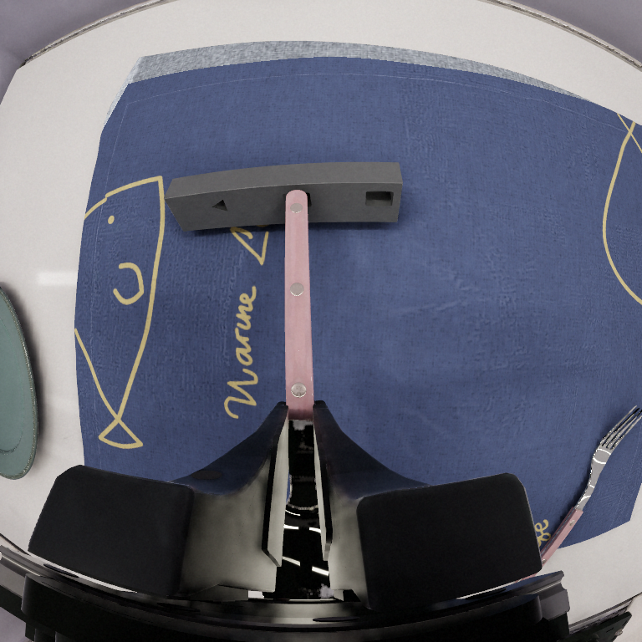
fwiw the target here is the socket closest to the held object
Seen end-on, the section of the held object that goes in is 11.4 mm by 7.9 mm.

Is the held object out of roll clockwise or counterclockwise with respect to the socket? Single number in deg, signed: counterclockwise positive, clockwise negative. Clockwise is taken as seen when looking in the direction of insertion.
-6

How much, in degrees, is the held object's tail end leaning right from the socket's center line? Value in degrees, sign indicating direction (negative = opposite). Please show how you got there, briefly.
Leading end at [296, 193]
50 mm back along its center line: [297, 275]
If it were straight, that would be at [287, 267]
The difference has a component of 10.4 px right
At about 2.15 px/mm, that's 10.4 / 2.15 = 4.8 mm
Its tail end leans asin(4.8 / 50) = 6° that way, so its leading end points left
So: 6

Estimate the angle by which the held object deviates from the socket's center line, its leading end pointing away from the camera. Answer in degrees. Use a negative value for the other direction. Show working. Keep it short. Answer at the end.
Leading end at [296, 193]
50 mm back along its center line: [297, 275]
If it were straight, that would be at [287, 267]
The difference has a component of 7.4 px away from the camera
At about 1.19 px/mm, that's 7.4 / 1.19 = 6.2 mm
Its tail end leans asin(6.2 / 50) = 7° that way, so its leading end points toward the camera
So: -7

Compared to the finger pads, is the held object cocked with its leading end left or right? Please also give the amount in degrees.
Left, 1 degree

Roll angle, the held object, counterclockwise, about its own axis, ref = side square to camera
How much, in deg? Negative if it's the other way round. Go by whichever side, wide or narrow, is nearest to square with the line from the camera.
3

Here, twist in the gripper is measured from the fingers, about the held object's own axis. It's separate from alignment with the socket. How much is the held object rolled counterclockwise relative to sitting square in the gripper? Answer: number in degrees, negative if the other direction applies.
0

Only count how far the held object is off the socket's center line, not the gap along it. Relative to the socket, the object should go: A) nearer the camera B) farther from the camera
B

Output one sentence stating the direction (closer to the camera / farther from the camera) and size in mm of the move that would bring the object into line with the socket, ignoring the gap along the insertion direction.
Move it 8.1 mm farther from the camera.
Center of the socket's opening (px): [297, 200]
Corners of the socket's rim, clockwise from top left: [282, 193], [309, 192], [311, 207], [285, 208]
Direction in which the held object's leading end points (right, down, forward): [-0.04, -0.95, 0.31]
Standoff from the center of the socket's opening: 3.1 mm
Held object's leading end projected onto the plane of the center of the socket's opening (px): [297, 189]
